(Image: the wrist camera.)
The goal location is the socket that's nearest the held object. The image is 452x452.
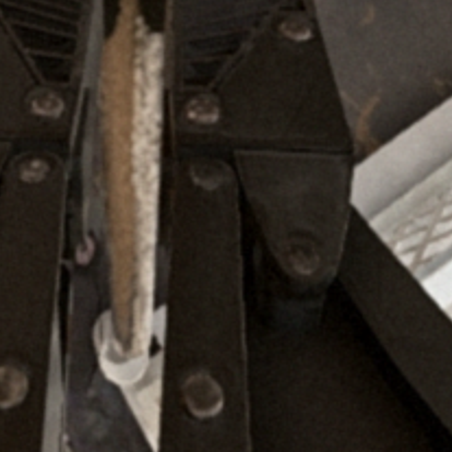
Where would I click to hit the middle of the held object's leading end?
(131,336)
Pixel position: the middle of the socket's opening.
(124,356)
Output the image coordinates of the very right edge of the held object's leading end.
(150,336)
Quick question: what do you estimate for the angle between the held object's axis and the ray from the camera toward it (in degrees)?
17
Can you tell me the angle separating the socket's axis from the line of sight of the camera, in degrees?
12
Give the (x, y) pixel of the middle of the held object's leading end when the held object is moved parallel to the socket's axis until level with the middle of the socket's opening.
(129,332)
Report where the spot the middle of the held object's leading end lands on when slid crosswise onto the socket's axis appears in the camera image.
(126,361)
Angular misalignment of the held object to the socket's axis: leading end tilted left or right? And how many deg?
5° right
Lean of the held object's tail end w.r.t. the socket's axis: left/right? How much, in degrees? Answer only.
5° left
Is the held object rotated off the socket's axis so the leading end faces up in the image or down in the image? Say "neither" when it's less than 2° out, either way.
Down
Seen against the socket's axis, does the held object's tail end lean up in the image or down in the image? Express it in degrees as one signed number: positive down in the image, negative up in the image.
-26
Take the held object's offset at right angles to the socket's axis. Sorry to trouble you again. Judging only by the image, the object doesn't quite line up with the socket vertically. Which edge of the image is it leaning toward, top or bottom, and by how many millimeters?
Top, 8.5 mm
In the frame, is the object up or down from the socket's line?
It's up from the line in the frame.
